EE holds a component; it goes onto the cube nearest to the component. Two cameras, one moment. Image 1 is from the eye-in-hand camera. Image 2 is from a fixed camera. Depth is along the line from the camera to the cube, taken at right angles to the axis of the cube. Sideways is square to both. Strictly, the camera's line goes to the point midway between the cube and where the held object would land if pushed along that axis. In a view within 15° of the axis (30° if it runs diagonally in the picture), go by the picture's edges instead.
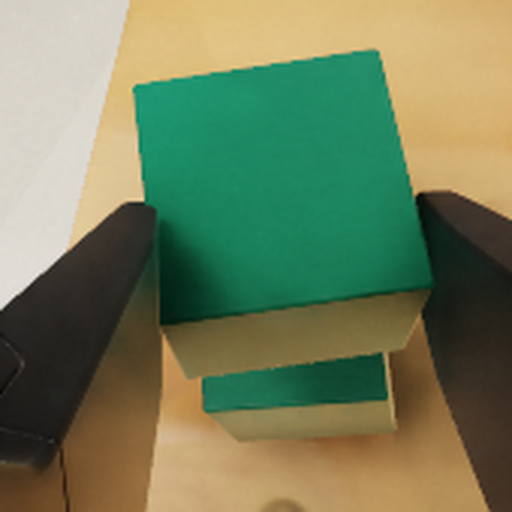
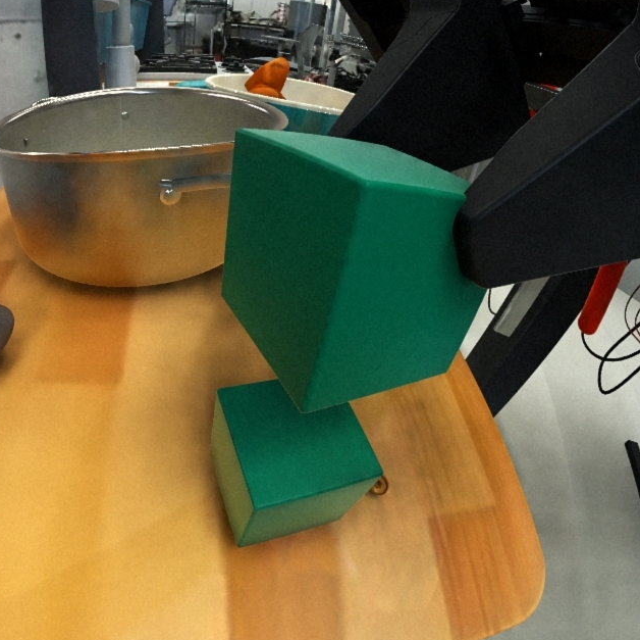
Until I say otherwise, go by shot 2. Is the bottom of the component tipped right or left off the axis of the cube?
Right

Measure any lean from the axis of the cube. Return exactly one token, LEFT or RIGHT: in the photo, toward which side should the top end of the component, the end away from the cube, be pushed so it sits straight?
RIGHT

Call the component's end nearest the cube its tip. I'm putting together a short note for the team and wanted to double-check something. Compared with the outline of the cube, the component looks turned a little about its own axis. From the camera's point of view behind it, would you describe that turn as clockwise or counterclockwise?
Counterclockwise

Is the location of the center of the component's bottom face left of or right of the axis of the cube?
Left

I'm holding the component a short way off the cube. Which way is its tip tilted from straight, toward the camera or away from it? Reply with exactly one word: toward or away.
toward

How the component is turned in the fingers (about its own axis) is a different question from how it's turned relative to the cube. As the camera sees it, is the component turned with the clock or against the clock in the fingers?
against

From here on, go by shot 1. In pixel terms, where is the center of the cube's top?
[287, 314]

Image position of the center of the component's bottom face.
[277, 260]

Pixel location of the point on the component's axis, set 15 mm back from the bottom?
[275, 222]

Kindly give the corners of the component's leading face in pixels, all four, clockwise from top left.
[161, 179], [362, 149], [406, 350], [184, 381]

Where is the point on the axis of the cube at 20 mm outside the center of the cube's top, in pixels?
[267, 274]

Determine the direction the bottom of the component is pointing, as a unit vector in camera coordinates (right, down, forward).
[0.09, 0.43, 0.90]

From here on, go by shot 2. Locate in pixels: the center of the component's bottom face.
[333, 332]

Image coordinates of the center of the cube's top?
[300, 430]

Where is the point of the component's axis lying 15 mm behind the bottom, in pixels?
[356, 250]

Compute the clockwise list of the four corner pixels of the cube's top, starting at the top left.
[215, 386], [333, 368], [386, 474], [254, 510]

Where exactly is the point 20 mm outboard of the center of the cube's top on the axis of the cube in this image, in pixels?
[327, 368]

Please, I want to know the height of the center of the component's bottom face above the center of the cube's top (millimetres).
26.3

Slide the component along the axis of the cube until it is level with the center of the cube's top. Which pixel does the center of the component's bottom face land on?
[297, 421]

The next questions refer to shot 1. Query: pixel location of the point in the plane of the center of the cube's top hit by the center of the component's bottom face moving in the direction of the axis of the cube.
[301, 314]

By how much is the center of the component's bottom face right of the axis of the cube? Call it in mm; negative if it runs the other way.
2.1

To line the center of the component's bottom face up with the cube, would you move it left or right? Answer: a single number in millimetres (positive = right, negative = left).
-2.1
